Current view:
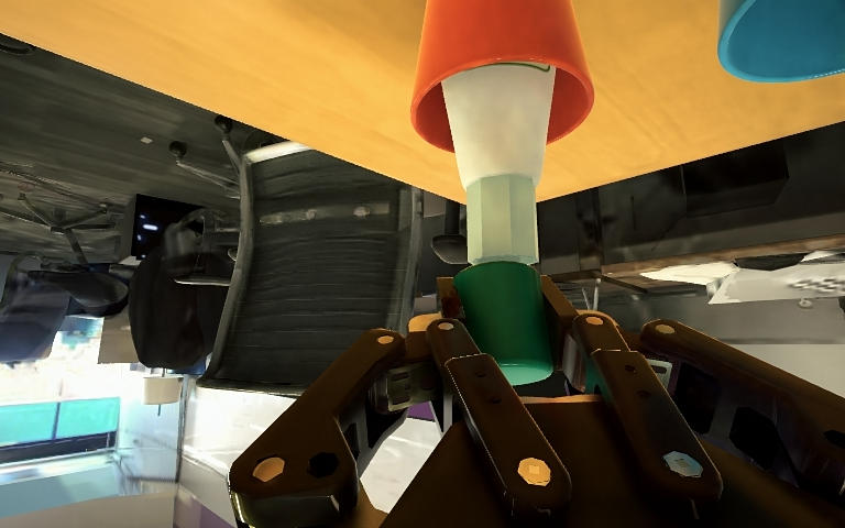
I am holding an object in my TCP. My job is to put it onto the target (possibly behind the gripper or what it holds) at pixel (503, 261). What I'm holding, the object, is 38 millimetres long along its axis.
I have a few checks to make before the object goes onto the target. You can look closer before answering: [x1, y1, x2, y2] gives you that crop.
[400, 200, 610, 410]
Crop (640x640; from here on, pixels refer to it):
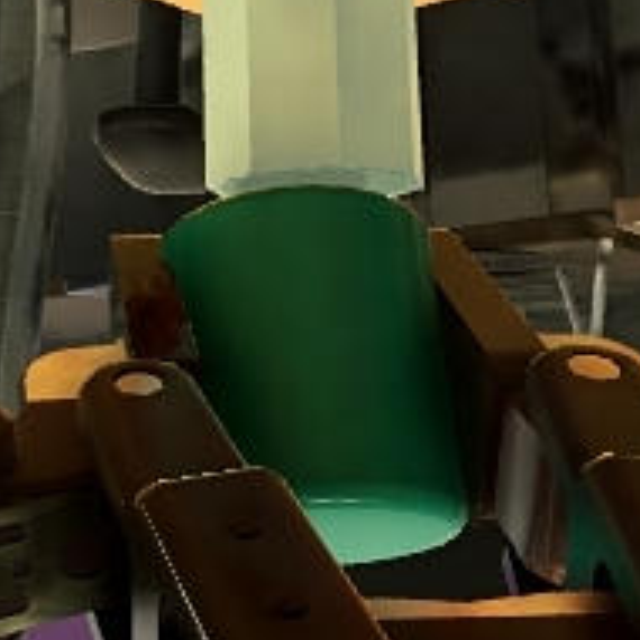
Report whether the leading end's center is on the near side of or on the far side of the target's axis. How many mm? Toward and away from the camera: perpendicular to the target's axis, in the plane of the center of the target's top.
Hard to tell from this view: somewhere between 12.0 mm to the near side and 2.0 mm to the near side. A closer look or another angle would help.
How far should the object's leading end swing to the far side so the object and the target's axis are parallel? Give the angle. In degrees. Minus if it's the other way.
-17
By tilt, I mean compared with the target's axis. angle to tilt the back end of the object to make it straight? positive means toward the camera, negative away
-17°
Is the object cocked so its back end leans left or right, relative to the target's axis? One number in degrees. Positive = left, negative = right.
-4
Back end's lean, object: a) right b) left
a
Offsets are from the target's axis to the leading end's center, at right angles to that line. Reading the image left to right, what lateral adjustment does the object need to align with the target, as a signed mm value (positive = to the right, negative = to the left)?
+3.5 mm
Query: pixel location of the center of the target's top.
(314, 188)
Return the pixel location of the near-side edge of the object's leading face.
(283, 179)
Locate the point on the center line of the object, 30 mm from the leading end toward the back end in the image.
(313, 469)
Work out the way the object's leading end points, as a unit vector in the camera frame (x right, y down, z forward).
[-0.01, -0.88, 0.47]
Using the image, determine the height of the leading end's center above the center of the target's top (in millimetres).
8.1 mm
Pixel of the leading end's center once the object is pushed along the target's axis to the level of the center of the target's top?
(287, 180)
